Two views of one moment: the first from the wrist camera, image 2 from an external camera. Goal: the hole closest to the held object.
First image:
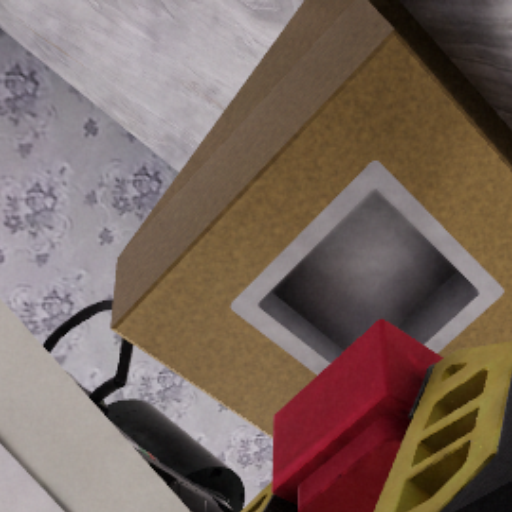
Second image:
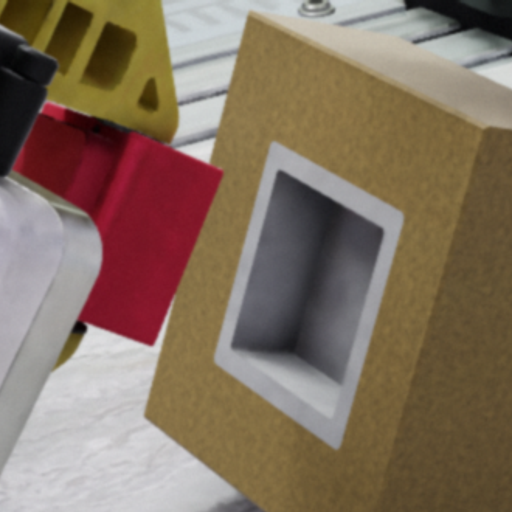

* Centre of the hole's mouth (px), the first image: (371, 298)
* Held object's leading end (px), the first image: (388, 406)
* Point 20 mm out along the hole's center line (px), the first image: (390, 343)
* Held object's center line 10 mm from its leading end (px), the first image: (392, 444)
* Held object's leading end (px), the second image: (143, 240)
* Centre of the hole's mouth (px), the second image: (304, 291)
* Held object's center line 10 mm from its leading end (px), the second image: (96, 221)
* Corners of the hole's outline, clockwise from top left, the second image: (277, 168), (385, 229), (332, 420), (229, 348)
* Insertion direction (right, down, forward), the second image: [0.78, 0.07, 0.62]
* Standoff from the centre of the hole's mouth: 34.7 mm
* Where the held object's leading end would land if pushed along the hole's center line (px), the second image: (308, 257)
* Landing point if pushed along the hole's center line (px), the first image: (357, 321)
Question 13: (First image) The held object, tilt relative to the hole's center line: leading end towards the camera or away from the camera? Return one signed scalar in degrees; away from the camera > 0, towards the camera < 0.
-8
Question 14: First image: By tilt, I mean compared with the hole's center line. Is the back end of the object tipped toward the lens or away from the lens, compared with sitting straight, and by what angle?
Away from the lens, 8°
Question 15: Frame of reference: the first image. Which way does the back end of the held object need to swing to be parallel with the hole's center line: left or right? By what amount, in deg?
10° right
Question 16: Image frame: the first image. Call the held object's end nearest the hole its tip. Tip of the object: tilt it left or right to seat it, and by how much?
Left by 10°
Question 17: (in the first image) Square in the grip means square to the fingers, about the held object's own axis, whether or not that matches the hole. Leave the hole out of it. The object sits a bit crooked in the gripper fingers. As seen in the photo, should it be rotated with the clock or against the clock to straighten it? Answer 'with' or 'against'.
with
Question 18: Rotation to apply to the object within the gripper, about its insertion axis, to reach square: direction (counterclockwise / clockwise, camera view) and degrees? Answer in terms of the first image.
clockwise, 6°
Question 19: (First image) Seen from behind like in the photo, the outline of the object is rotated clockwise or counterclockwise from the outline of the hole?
counterclockwise
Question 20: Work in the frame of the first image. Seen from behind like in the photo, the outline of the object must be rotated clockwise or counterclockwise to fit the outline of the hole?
clockwise
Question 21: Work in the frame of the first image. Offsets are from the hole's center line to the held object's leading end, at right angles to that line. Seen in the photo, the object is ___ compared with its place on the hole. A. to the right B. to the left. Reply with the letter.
B
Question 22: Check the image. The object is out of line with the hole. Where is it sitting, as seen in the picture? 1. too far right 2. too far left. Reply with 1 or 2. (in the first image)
2
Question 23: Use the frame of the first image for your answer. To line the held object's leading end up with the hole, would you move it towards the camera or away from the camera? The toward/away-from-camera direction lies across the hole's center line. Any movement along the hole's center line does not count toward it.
Towards
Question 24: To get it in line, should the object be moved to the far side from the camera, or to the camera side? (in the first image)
To the camera side, 3.9 mm.
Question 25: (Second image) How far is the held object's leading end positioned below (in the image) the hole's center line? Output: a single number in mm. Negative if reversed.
-6.2
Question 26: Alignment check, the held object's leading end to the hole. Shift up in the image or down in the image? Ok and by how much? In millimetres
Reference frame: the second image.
6.2 mm down
